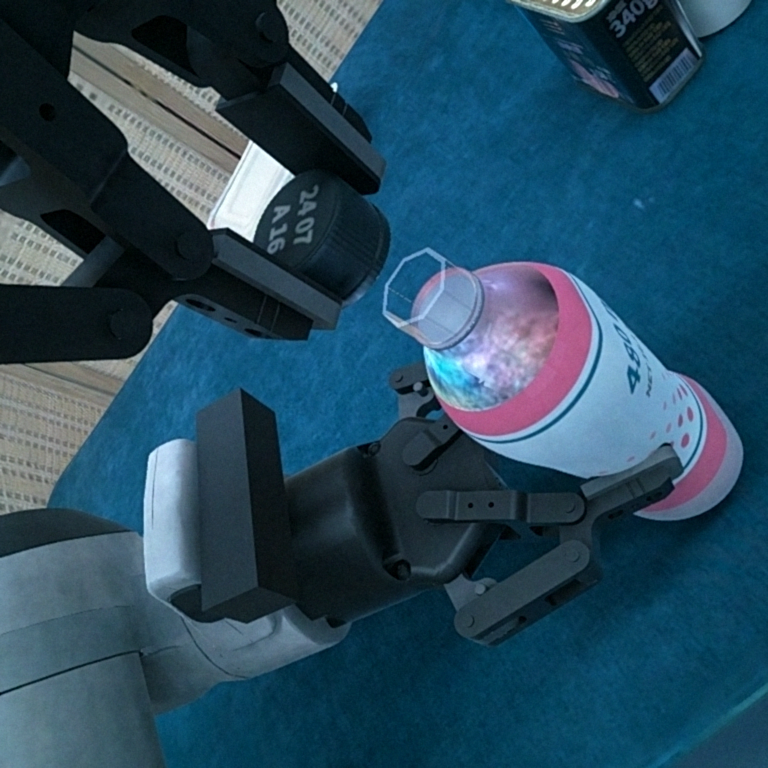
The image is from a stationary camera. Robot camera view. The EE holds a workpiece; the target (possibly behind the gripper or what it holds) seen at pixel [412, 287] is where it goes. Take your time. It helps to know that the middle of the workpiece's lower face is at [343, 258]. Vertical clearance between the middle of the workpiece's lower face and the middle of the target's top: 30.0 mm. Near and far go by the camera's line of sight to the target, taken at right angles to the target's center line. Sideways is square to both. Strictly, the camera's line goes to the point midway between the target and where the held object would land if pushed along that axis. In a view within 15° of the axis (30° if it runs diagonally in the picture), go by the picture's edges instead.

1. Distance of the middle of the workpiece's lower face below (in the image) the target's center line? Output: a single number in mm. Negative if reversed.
4

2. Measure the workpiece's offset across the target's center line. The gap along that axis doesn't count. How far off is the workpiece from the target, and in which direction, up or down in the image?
4 mm down

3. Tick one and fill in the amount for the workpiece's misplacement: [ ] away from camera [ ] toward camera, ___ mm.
Toward camera, 7 mm

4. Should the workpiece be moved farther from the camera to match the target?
Yes

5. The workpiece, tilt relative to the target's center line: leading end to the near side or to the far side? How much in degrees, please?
far side, 5.8°

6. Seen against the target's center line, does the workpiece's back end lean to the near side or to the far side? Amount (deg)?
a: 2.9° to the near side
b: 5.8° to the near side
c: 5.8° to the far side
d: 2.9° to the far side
b

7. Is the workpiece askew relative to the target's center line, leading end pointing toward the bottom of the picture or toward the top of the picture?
down

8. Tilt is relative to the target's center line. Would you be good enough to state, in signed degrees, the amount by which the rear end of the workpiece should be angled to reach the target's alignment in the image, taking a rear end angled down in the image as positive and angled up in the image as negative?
+3.3°

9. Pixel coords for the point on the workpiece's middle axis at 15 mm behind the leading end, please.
[302, 229]

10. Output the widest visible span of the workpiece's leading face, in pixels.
121 px

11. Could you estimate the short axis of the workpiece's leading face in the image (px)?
75 px

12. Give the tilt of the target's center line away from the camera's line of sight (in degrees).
51.5°

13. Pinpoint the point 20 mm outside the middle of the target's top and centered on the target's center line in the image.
[365, 256]

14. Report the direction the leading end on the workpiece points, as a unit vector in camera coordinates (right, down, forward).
[0.60, 0.33, 0.73]

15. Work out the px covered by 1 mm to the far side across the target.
2.1

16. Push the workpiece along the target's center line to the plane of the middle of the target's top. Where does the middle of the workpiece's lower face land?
[419, 305]

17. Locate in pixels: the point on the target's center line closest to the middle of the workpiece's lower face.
[338, 239]

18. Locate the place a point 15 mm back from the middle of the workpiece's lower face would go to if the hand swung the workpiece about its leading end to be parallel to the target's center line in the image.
[298, 231]
